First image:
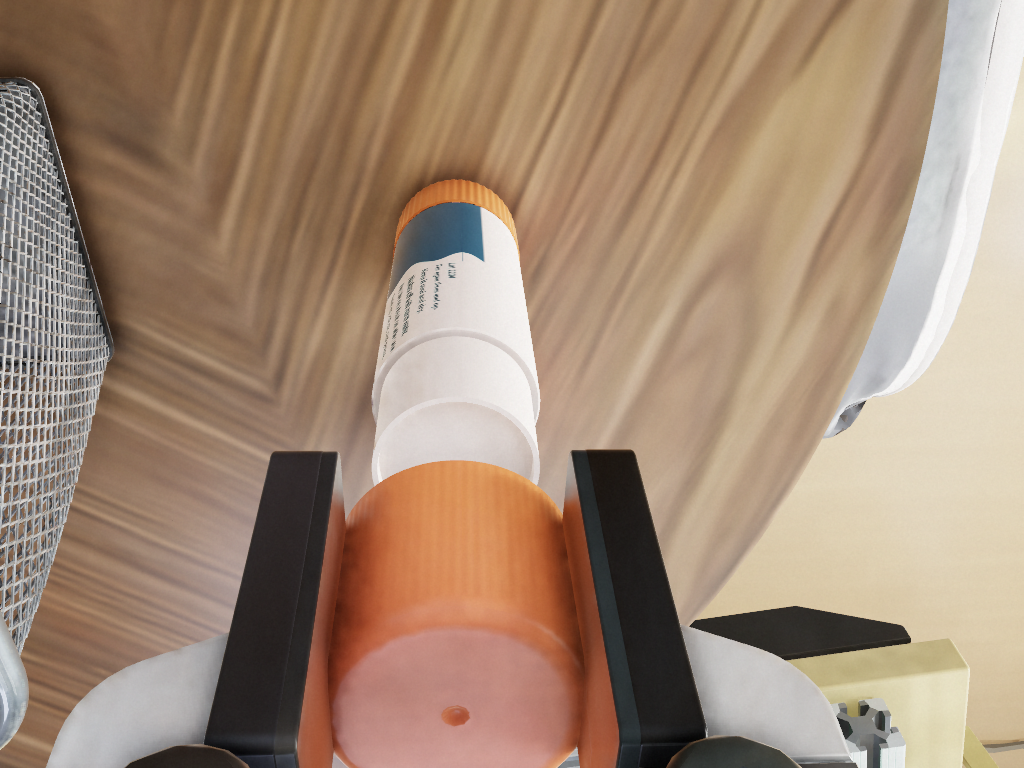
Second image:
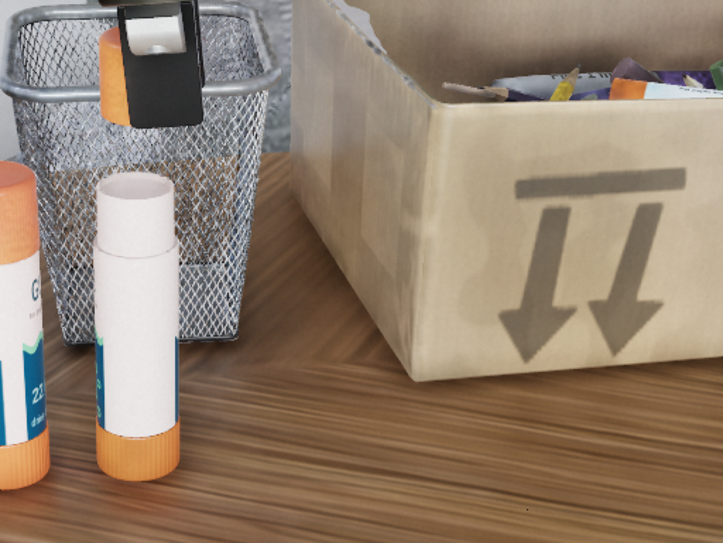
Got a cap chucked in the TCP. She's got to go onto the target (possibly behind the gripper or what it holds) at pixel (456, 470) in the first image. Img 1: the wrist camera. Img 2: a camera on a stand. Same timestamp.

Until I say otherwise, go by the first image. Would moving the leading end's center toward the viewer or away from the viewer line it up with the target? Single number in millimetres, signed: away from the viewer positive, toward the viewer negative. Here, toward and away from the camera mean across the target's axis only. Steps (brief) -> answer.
The first image: leading end at (455, 556), target at (456, 470)
The second image: leading end at (146, 112), target at (135, 185)
Let g be the gap along the axis, d the offset away from the first image's camera, and s the offset to the right in the first image
s ≈ 0.0 mm
In the first image it looks 10.1 mm out along the axis: 0.55 g + 0.83 d = 10.1
In the second image it looks 22.2 mm out along the axis: 0.93 g + 0.02 d - 0.36 s = 22.2
Solving: g = 24.0 mm, d = -3.7 mm
Answer: +3.7

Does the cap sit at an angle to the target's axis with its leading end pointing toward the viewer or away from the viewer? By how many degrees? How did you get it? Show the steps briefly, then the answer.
Leading end at (455, 556)
20 mm back along its center line: (455, 682)
If it were straight, that would be at (455, 681)
The difference has a component of 1.4 px away from the viewer
At about 7.25 px/mm, that's 1.4 / 7.25 = 0.2 mm
Its rear end leans asin(0.2 / 20) = 1° that way, so its leading end points toward the viewer
Answer: Toward, 1°
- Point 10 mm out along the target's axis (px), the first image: (456, 512)
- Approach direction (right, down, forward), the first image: [-0.05, -0.48, 0.88]
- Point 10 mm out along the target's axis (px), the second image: (134, 155)
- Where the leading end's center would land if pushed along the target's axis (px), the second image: (147, 185)
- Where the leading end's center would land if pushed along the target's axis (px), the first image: (456, 448)

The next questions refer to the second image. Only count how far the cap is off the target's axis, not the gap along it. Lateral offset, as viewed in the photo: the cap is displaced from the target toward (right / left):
Right

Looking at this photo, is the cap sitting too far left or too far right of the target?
It's sitting too far right.

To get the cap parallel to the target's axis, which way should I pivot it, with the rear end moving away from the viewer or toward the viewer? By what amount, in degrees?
0°
